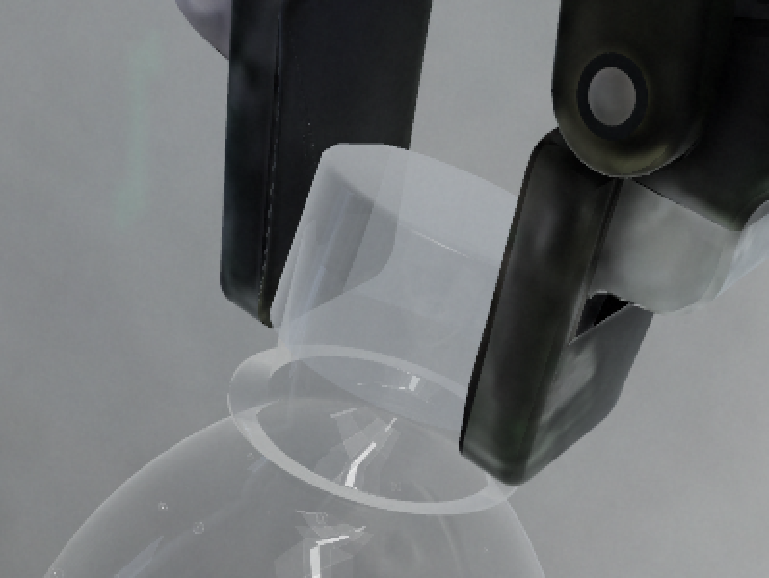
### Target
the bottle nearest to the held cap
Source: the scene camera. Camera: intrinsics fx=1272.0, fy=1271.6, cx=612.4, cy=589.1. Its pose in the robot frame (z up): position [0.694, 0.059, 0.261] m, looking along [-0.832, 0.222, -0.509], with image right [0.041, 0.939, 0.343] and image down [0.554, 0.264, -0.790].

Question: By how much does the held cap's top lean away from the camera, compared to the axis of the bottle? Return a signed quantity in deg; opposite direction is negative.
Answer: 3
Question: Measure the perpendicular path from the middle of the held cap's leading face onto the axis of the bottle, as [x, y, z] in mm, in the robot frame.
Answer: [0.6, -0.5, 0.0]
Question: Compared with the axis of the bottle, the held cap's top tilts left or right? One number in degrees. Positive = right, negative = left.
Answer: 5
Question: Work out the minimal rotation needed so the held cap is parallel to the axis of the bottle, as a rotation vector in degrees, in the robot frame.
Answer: [5, 3, 0]
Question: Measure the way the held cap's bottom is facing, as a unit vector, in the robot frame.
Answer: [0.05, -0.08, -1.00]
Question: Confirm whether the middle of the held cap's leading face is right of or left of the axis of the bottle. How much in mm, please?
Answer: 0 mm
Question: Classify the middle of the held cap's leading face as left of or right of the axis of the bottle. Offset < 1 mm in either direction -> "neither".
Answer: neither
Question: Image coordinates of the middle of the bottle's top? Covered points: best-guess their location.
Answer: (384, 414)
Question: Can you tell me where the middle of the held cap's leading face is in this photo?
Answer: (405, 358)
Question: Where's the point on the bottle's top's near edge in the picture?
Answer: (363, 486)
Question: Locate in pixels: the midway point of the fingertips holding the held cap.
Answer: (415, 367)
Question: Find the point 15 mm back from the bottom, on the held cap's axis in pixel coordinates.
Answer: (455, 231)
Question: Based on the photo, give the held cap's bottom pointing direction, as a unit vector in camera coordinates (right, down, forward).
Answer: [-0.42, 0.79, 0.45]
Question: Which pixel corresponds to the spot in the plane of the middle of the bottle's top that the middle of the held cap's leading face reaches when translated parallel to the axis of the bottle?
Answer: (389, 413)
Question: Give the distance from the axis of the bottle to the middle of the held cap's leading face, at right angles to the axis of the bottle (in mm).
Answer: 1 mm
